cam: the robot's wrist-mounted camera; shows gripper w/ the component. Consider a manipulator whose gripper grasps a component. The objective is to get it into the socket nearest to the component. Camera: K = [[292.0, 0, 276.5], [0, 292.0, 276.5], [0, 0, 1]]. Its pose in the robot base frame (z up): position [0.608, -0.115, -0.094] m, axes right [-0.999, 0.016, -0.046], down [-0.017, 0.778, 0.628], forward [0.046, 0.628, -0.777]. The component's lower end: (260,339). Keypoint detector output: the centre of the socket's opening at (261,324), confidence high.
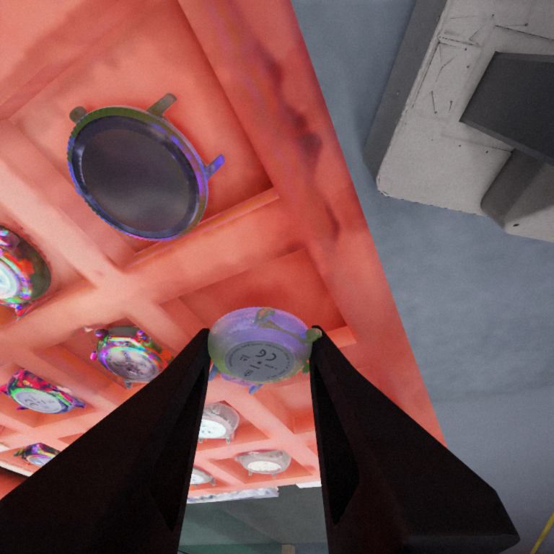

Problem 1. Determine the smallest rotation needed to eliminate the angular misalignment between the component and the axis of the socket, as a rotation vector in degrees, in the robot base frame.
[1, 3, 0]

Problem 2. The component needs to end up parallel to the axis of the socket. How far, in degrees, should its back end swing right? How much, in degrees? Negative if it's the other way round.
-3

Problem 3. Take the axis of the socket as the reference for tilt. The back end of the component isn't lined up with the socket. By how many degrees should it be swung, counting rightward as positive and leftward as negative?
-3°

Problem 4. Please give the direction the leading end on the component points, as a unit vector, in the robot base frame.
[0.06, -0.02, -1.00]

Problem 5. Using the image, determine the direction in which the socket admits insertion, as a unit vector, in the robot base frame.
[0.00, 0.00, -1.00]

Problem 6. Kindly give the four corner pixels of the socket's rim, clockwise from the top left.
(157,304), (305,245), (357,343), (232,376)

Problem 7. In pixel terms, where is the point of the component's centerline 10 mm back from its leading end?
(259,359)

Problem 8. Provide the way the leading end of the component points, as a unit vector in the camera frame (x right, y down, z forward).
[-0.01, -0.64, 0.77]

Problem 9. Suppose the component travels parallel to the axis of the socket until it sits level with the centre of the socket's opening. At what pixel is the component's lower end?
(262,325)

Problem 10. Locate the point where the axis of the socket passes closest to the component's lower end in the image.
(259,338)
